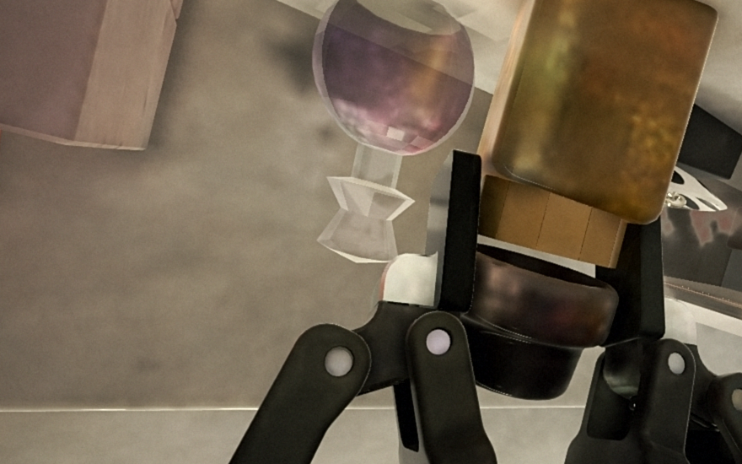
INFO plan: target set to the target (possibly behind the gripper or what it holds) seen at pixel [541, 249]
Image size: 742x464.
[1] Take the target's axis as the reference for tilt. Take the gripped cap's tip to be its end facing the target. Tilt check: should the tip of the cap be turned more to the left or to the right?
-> left

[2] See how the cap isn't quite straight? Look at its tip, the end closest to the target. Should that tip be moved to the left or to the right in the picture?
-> Left

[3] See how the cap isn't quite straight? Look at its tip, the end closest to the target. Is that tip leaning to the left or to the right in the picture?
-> Right

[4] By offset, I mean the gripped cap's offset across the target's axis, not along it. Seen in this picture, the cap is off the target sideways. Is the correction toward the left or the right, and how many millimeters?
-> Toward the right, 0.7 mm

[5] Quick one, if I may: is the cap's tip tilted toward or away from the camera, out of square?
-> Toward

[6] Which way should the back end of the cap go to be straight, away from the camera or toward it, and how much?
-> Toward the camera, 3 degrees.
